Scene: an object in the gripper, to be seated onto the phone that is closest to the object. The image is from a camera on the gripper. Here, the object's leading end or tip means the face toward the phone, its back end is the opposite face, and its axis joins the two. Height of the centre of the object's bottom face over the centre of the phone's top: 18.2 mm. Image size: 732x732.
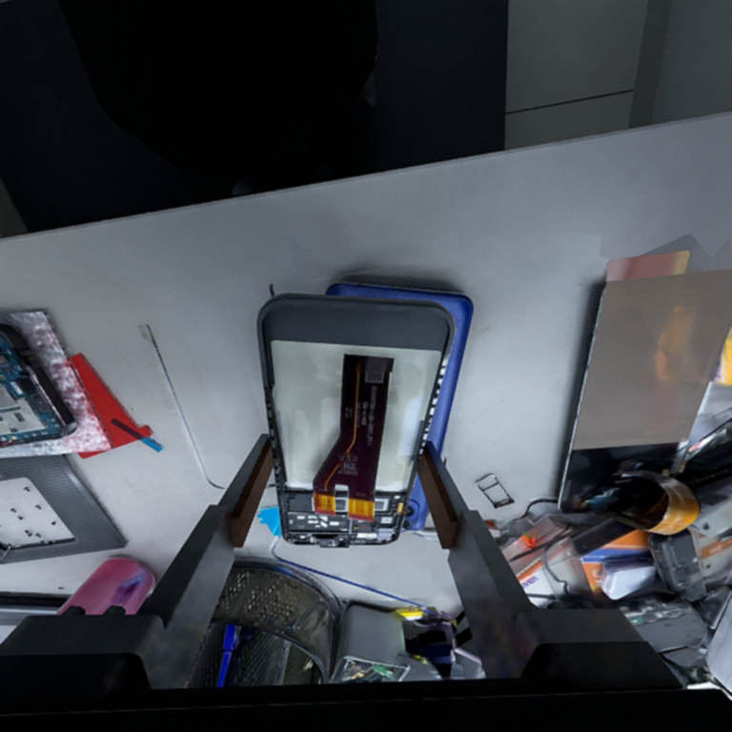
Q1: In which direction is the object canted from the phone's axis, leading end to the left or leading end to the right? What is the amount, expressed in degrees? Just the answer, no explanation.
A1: Left, 3 deg

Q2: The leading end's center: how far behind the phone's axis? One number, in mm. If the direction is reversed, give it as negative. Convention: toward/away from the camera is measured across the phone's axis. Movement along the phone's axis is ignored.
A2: -0.8

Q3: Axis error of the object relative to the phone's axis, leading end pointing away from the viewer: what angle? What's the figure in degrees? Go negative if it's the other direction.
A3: -10

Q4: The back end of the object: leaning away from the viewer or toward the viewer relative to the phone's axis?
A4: Away

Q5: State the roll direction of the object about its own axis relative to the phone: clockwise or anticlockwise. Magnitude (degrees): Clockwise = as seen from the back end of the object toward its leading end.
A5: 0 deg

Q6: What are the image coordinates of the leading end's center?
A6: (347, 449)

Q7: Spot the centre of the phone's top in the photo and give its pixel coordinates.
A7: (383, 431)

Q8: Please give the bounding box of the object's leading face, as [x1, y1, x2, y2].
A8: [256, 286, 457, 535]

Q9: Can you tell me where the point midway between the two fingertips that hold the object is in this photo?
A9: (347, 451)

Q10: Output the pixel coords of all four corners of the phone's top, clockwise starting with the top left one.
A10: (325, 283), (477, 297), (423, 534), (316, 526)

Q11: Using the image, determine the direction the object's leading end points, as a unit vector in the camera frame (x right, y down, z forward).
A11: [-0.03, -0.51, 0.86]

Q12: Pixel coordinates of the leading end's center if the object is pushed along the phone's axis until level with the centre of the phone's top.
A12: (350, 429)
